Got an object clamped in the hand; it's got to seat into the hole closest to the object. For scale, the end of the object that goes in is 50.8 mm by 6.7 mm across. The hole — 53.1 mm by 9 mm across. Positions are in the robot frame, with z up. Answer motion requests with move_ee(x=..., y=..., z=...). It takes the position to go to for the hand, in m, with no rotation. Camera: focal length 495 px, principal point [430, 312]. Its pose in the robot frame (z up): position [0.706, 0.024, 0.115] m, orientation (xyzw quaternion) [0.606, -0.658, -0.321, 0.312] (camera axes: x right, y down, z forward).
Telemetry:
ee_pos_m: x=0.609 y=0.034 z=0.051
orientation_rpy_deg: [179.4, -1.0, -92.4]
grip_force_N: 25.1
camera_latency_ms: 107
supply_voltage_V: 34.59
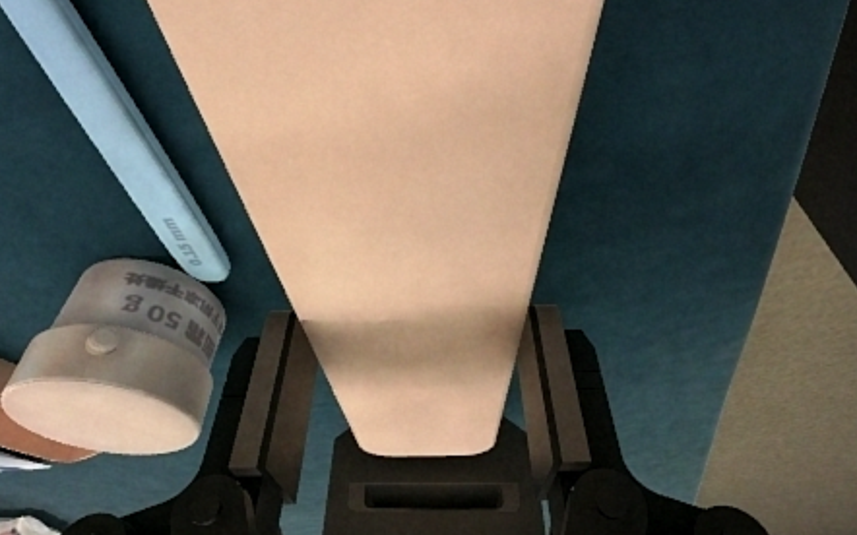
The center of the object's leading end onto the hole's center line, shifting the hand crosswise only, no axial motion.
move_ee(x=0.609, y=0.032, z=0.068)
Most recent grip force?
25.1 N
